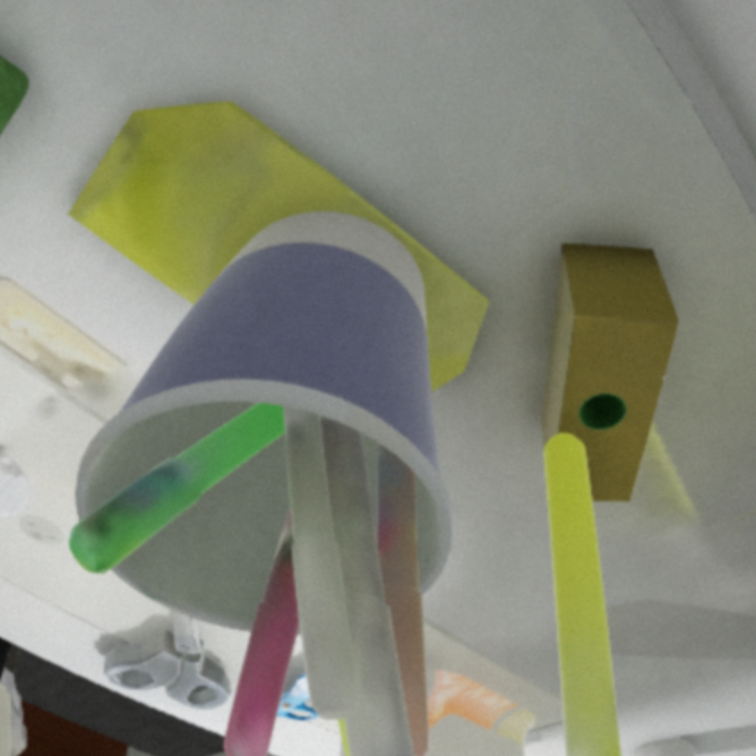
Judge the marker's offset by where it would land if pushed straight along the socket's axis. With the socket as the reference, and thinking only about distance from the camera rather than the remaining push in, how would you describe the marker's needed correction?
Further from the camera
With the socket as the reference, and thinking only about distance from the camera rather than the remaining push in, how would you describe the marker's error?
Closer to the camera than the target
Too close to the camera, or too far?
Too close.
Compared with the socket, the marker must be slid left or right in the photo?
Right
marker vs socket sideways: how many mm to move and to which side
12 mm, right
